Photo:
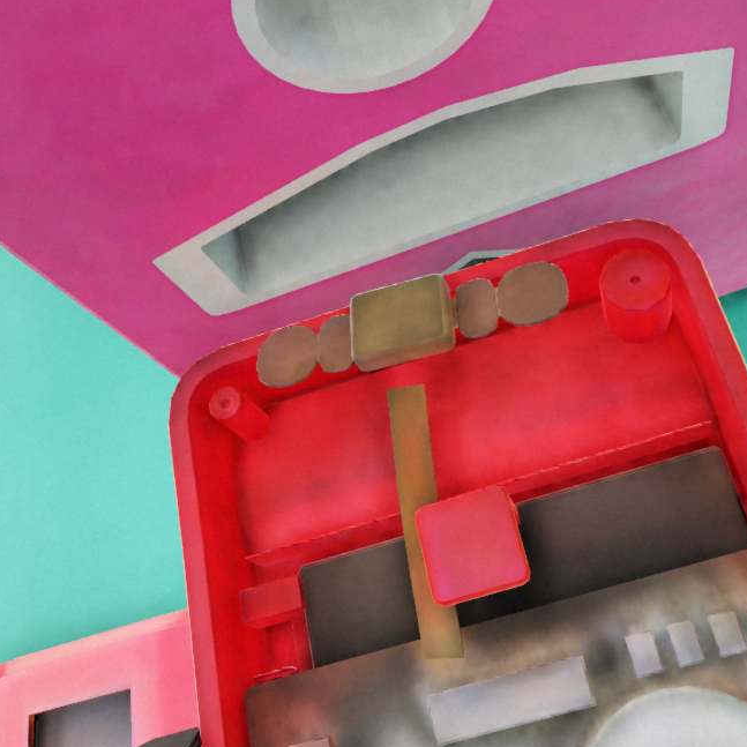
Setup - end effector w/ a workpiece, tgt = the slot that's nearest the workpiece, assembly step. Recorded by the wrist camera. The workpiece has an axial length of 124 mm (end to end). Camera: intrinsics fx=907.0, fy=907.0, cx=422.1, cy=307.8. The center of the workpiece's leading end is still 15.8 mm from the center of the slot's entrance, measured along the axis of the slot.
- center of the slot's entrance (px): (442, 179)
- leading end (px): (418, 301)
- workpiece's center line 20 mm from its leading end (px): (459, 458)
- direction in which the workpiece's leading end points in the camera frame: [-0.22, -0.86, 0.47]
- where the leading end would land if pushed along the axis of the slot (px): (388, 196)
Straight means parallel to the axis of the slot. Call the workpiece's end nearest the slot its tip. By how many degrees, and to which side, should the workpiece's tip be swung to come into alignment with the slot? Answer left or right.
2 degrees, left
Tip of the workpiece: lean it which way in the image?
Left
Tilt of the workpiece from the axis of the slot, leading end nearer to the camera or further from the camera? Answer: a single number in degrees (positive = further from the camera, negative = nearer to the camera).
0
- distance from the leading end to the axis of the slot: 7.2 mm
